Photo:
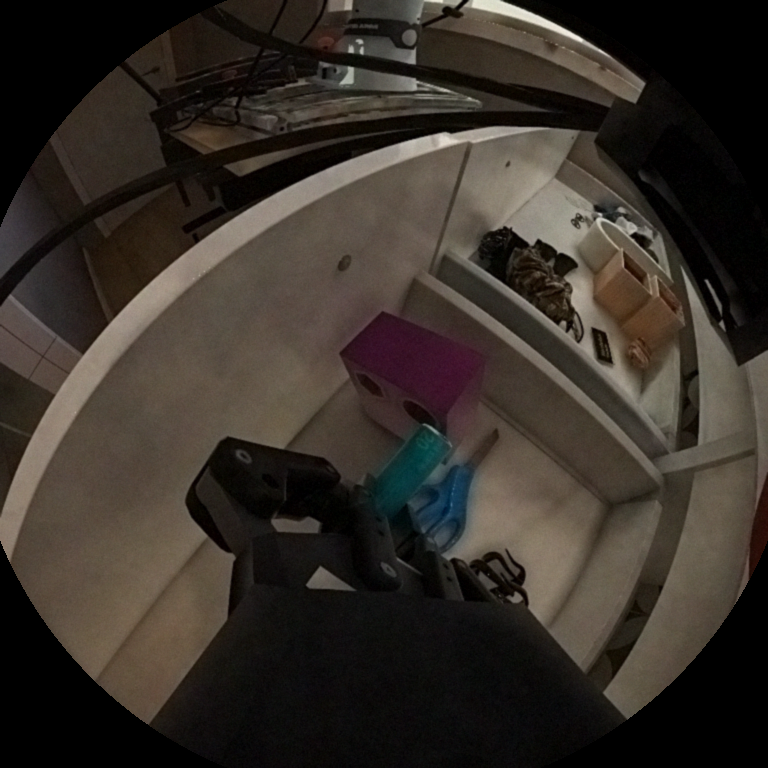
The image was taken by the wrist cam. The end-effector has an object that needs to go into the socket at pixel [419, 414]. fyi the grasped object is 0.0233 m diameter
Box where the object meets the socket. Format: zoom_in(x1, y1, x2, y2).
zoom_in(350, 370, 540, 560)
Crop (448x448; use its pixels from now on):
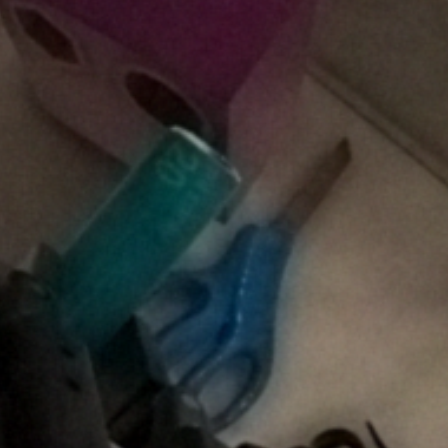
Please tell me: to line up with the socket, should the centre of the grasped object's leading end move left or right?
Left
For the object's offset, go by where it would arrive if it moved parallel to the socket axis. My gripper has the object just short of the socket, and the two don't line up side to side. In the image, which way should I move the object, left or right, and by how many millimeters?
Left, 16.2 mm
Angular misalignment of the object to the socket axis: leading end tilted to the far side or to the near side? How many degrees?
Near side, 14°
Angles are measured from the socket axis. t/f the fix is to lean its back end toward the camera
true
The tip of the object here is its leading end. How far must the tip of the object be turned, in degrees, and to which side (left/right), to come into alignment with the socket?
2 degrees, left
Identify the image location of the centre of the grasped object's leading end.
(208, 150)
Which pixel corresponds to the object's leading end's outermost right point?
(242, 177)
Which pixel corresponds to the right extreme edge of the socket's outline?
(202, 134)
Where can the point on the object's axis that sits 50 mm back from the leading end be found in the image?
(79, 303)
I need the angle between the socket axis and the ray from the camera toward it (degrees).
70°
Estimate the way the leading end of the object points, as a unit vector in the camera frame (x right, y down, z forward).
[0.64, -0.76, 0.12]
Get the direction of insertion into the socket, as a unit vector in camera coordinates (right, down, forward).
[0.62, -0.70, 0.35]
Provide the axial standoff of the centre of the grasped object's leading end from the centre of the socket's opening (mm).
3.3 mm
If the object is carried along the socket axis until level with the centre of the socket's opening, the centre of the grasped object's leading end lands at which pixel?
(215, 140)
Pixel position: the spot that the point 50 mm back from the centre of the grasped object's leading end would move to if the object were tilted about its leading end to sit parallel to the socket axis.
(84, 312)
